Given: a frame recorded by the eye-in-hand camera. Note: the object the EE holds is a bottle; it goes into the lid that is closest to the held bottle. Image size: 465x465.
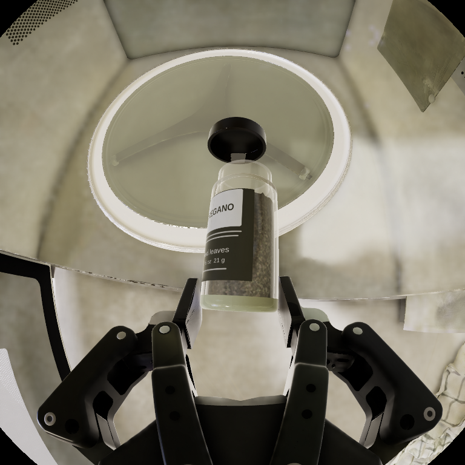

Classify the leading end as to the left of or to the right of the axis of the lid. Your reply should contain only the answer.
Right
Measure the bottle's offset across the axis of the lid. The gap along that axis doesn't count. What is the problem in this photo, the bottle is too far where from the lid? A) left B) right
B
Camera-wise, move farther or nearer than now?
Nearer
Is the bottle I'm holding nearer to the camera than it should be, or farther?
It's farther than it should be.
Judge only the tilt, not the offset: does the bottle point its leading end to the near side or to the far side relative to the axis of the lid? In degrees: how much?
Far side, 5 degrees
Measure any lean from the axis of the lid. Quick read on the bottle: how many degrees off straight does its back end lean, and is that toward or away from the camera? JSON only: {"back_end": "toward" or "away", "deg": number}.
{"back_end": "toward", "deg": 5}
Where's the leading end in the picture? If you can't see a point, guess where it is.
(245, 176)
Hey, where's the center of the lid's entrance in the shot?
(236, 147)
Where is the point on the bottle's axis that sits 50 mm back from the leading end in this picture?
(242, 244)
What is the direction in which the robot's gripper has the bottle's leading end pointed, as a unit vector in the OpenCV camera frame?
[0.06, -0.93, 0.36]
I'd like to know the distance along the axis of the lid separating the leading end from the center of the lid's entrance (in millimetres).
24.9 mm
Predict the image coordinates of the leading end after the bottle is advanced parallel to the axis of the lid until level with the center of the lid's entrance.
(246, 149)
